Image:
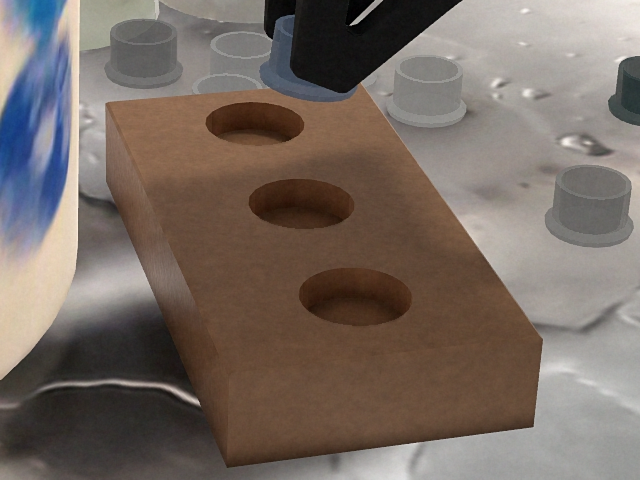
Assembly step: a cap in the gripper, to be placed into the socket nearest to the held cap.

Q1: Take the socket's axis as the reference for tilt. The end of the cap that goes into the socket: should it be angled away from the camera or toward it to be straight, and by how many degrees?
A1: Away from the camera, 4°
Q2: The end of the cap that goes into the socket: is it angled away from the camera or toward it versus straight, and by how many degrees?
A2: Toward the camera, 4°
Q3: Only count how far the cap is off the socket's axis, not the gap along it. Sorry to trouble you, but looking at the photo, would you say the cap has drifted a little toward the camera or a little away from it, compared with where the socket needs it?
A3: away
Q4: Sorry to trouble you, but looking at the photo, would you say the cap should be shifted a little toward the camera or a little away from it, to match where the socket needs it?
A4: toward
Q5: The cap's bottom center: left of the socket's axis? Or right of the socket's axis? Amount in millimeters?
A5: right, 0.2 mm
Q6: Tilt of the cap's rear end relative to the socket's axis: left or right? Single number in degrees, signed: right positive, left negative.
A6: 7
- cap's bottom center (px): [307, 83]
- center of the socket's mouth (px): [301, 203]
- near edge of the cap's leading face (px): [307, 101]
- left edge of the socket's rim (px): [248, 201]
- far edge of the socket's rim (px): [302, 178]
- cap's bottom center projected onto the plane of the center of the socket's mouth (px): [302, 199]
